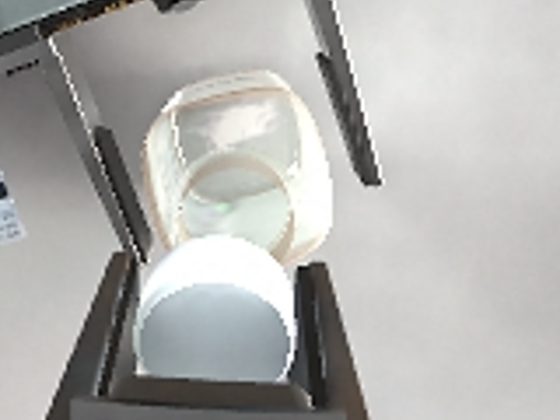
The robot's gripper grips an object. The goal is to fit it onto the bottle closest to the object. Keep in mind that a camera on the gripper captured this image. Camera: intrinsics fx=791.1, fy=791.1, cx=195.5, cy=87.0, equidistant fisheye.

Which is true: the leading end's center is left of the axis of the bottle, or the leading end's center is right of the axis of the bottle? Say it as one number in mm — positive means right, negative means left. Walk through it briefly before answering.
Leading end at (217, 303), bottle at (236, 226)
Gap along the axis ≈ 26.6 mm
Pushed straight on, it lands at (219, 270)
Its miss has a component of 16.3 px left
Scale that way ≈ 3.57 px/mm
Offset = 16.3 / 3.57 = 4.6 mm
Final answer: -4.6

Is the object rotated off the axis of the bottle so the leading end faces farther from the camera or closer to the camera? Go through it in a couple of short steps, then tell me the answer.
If it were straight, the object would be seen about 21° from end-on
It's seen about 30° from end-on
Its tail end leans 30 - 21 = 9° farther from the camera, so its leading end points closer to the camera
Final answer: closer

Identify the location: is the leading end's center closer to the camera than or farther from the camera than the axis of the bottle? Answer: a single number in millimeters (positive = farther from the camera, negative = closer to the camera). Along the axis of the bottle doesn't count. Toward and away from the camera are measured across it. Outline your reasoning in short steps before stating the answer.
Leading end at (217, 303), bottle at (236, 226)
Gap along the axis ≈ 26.6 mm
Pushed straight on, it lands at (219, 270)
Its miss has a component of 44.2 px farther from the camera
Scale that way ≈ 3.4 px/mm
Offset = 44.2 / 3.4 = 13.0 mm
Final answer: +13.0

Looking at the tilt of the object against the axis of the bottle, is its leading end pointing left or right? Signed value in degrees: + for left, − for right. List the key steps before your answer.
Leading end at (217, 303)
20 mm back along its center line: (214, 346)
If it were straight, that would be at (215, 333)
The difference has a component of 1.1 px left
At about 4.42 px/mm, that's 1.1 / 4.42 = 0.2 mm
Its tail end leans asin(0.2 / 20) = 1° that way, so its leading end points right
Final answer: -1
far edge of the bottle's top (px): (234, 282)
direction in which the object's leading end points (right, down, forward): [0.06, -0.25, 0.97]
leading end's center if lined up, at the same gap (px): (236, 254)
